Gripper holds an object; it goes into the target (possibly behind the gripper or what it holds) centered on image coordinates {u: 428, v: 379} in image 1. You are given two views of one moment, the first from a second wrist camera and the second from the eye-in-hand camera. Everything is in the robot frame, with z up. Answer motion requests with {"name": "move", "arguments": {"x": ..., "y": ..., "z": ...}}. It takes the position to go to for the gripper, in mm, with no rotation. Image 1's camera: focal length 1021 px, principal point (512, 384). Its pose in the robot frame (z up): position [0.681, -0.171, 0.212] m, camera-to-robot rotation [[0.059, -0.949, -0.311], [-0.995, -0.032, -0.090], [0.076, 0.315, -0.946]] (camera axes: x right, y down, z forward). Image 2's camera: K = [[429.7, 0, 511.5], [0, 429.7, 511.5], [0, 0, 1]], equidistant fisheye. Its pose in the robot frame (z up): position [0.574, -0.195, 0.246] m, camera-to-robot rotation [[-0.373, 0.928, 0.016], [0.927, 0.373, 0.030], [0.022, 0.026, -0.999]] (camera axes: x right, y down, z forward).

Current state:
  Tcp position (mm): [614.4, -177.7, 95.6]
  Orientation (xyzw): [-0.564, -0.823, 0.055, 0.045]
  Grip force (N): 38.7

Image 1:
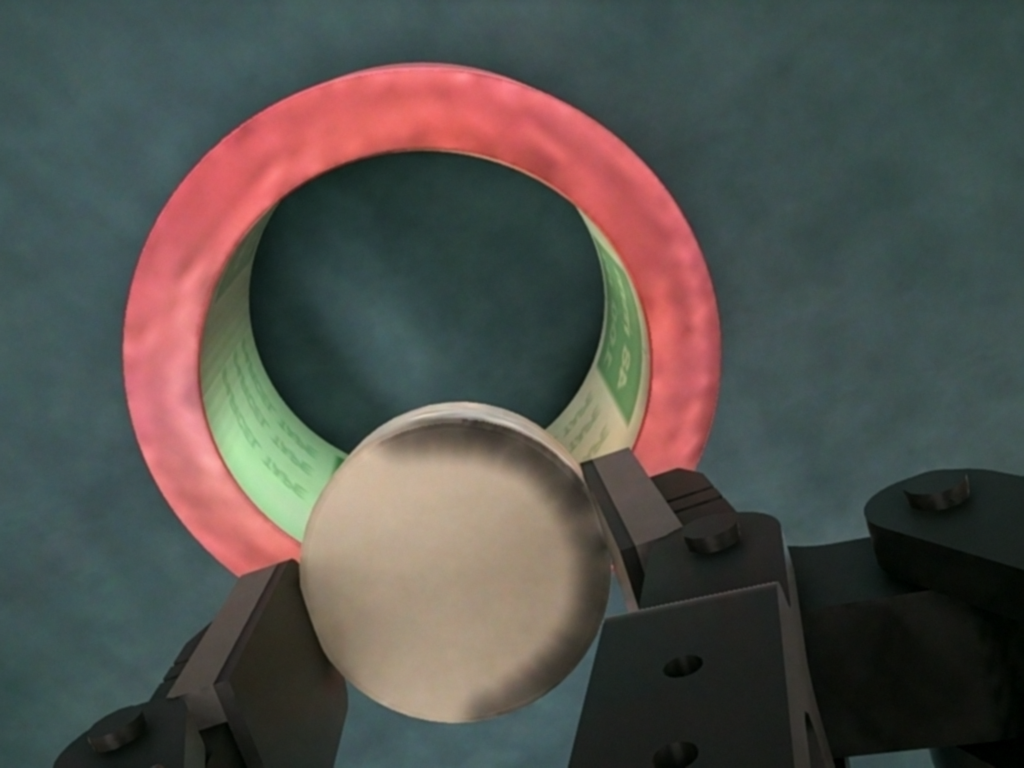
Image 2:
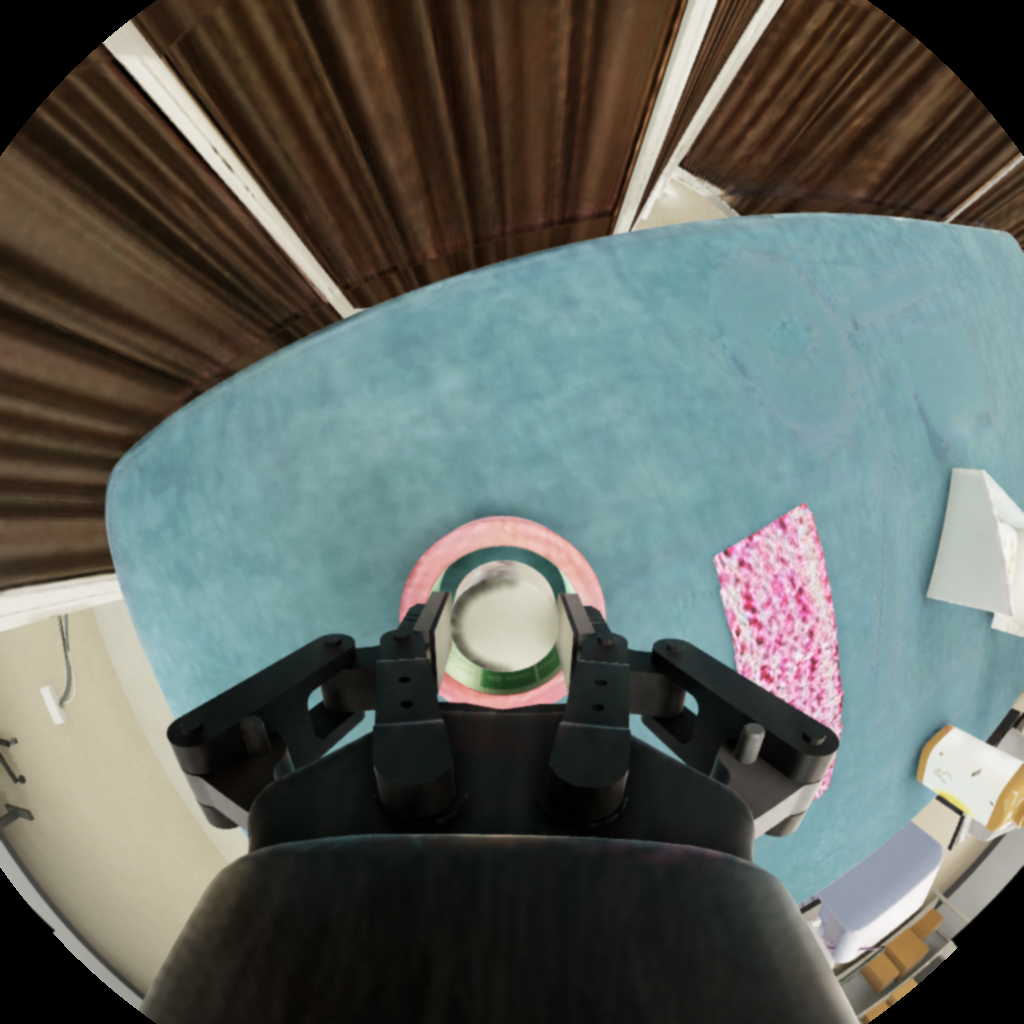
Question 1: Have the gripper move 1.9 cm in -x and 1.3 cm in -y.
{"name": "move", "arguments": {"x": 595.4, "y": -190.7, "z": 95.6}}
